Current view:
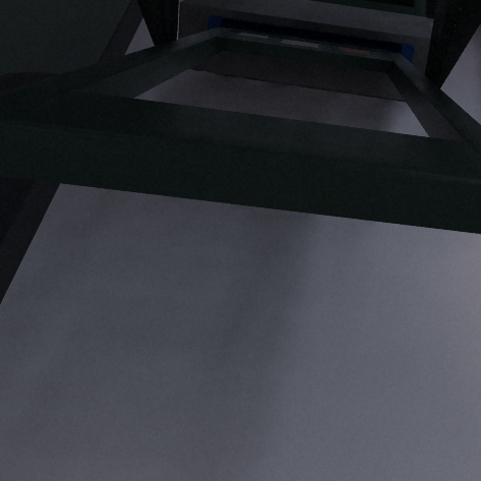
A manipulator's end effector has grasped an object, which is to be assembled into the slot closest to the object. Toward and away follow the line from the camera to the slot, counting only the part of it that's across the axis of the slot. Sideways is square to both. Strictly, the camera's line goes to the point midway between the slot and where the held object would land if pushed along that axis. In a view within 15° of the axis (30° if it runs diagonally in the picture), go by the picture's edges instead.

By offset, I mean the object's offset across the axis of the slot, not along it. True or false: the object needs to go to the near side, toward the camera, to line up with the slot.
True
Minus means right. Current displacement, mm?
-0.9 mm
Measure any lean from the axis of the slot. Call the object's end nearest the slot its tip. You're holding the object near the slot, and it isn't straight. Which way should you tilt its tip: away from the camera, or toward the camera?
toward
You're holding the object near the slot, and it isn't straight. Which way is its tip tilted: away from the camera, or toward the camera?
away
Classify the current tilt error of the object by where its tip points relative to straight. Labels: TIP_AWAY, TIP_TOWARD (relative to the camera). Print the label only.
TIP_AWAY
